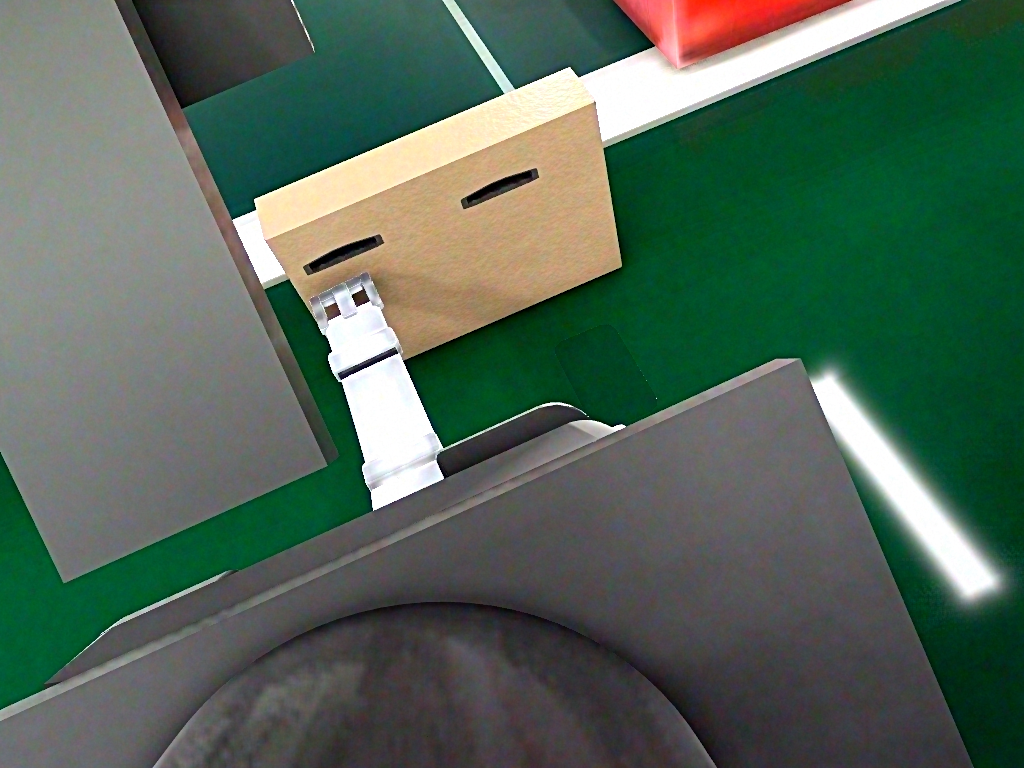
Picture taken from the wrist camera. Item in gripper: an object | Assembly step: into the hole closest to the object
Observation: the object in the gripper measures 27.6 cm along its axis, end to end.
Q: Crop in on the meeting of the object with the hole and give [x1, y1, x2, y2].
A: [200, 180, 470, 450]
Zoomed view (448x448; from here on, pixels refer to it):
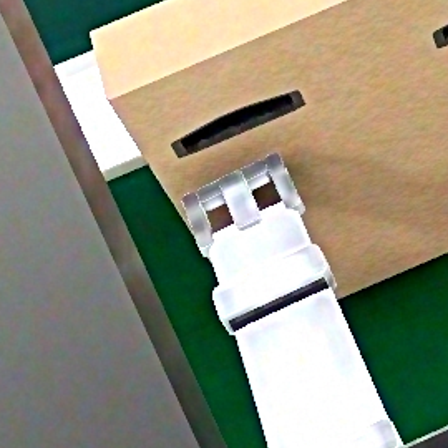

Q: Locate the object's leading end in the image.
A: (231, 175)

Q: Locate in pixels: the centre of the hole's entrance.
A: (237, 122)

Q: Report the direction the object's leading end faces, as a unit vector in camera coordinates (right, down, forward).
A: [-0.33, -0.64, 0.69]

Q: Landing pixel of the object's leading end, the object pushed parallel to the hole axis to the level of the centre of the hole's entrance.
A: (227, 163)

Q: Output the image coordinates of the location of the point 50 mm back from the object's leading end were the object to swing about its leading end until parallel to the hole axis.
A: (291, 365)

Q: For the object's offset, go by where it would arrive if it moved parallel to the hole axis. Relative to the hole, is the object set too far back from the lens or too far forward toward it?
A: Too far back from the lens, 9.1 mm.

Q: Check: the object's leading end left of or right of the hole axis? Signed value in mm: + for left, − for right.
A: +4.2

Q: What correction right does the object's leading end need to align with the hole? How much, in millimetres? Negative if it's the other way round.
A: +4.2

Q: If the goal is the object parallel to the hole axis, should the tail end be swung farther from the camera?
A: Yes
